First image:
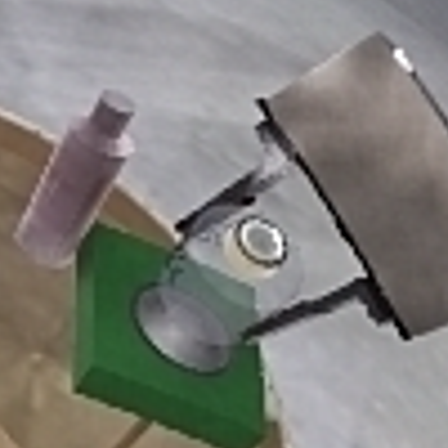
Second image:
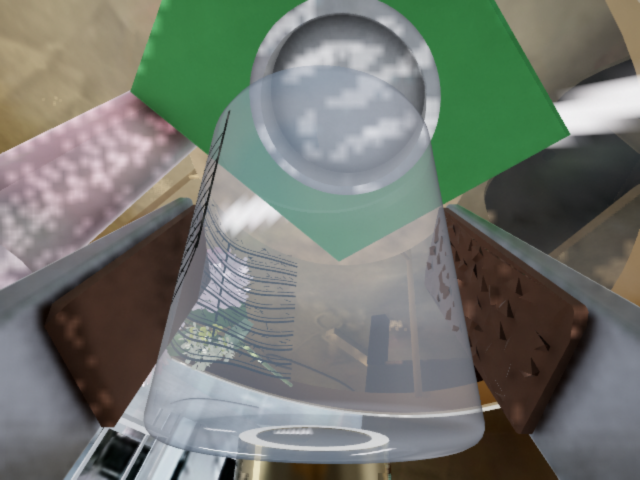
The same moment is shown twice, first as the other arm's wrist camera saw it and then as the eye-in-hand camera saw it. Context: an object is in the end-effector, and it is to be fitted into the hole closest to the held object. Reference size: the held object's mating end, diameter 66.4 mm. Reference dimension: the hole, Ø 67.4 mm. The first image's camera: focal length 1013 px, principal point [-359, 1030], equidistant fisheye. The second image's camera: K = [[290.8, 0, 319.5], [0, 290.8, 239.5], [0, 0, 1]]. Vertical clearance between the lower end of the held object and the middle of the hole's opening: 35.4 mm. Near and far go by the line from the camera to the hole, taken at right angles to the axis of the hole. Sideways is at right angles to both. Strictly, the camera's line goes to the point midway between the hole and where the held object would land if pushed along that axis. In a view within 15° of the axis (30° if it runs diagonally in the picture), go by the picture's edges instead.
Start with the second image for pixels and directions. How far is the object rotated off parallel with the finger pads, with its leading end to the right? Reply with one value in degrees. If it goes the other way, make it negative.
0.4

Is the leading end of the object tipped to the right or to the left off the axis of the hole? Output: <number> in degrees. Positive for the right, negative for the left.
-16.6

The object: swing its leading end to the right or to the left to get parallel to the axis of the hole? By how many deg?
Right, 16.6 deg

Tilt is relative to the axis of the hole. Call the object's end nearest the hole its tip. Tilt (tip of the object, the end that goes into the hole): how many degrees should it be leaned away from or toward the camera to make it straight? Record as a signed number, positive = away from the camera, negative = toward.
15.5°

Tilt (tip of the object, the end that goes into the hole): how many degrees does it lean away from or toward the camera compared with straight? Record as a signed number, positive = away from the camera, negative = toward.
-15.5°

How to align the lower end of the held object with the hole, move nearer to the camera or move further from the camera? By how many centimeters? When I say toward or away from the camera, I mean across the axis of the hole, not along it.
Nearer, 0.06 cm

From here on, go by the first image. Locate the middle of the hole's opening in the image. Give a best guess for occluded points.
[184, 328]

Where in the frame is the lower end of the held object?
[208, 297]

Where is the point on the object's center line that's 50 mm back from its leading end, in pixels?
[235, 269]

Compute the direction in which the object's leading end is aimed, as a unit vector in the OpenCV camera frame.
[0.20, -0.34, 0.92]

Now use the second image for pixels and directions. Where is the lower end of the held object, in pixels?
[321, 159]

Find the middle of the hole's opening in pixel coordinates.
[339, 116]

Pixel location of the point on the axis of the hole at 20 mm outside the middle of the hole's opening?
[330, 137]

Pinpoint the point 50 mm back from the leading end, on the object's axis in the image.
[317, 313]

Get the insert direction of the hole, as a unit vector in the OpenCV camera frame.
[0.21, -0.68, 0.70]

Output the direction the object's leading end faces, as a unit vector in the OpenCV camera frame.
[0.02, -0.90, 0.44]

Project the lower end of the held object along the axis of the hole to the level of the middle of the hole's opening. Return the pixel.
[339, 117]

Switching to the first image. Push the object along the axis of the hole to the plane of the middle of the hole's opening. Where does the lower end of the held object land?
[183, 328]
